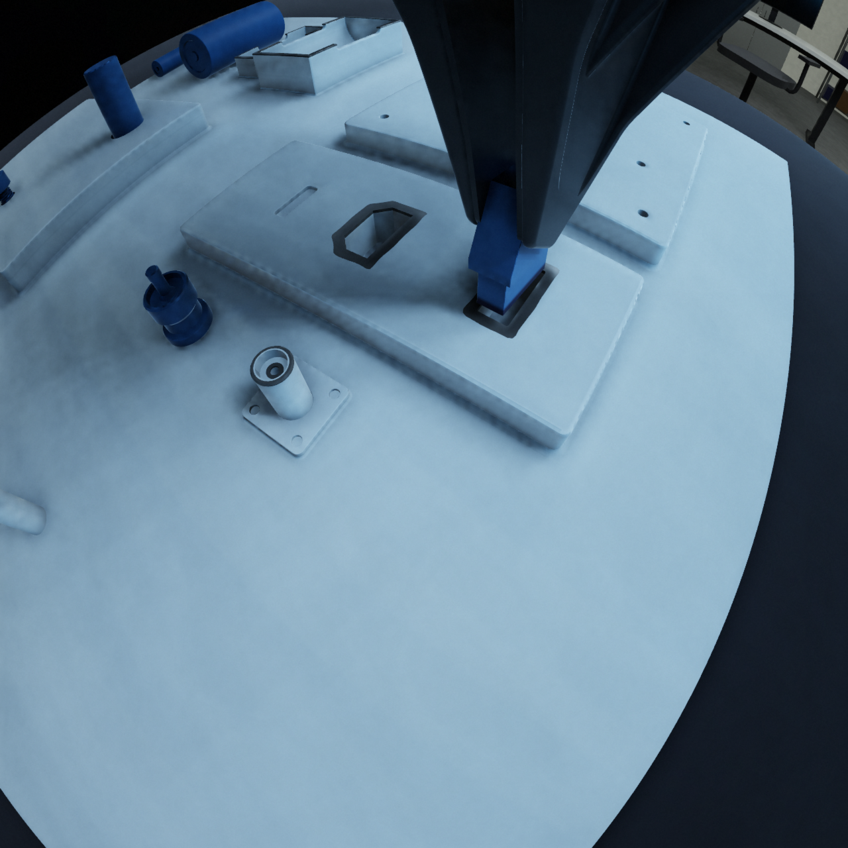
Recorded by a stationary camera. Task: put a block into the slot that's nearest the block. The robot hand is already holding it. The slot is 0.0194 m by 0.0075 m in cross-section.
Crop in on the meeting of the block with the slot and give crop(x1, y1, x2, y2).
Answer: crop(440, 210, 600, 370)
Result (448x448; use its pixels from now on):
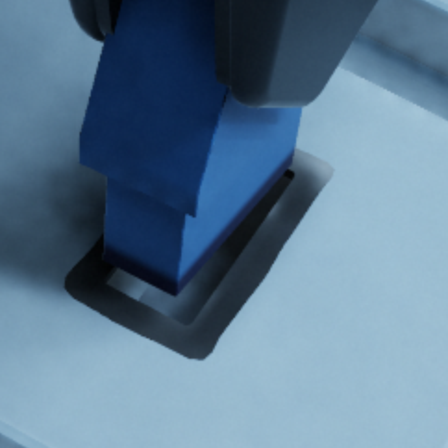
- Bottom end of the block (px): [202, 208]
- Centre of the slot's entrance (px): [204, 224]
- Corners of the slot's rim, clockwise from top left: [217, 133], [298, 173], [188, 328], [100, 282]
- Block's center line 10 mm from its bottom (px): [214, 108]
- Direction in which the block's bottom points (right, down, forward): [0.06, 0.47, 0.88]
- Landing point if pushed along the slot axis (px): [199, 221]
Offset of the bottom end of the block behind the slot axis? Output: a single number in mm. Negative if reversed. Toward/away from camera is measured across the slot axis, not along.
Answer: 0.2
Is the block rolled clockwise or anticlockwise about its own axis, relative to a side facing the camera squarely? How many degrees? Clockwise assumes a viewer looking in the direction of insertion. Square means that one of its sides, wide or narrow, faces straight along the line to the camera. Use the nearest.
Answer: Clockwise, 25°
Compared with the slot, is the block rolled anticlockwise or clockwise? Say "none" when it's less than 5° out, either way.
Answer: none
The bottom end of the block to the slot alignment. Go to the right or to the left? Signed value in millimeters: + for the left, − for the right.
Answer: -0.5
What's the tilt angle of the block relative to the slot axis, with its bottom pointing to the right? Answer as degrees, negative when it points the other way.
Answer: 4
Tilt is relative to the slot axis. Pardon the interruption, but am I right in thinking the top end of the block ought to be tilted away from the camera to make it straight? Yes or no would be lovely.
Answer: No
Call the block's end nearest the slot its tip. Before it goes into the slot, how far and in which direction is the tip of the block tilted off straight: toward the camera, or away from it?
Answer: 4° toward the camera
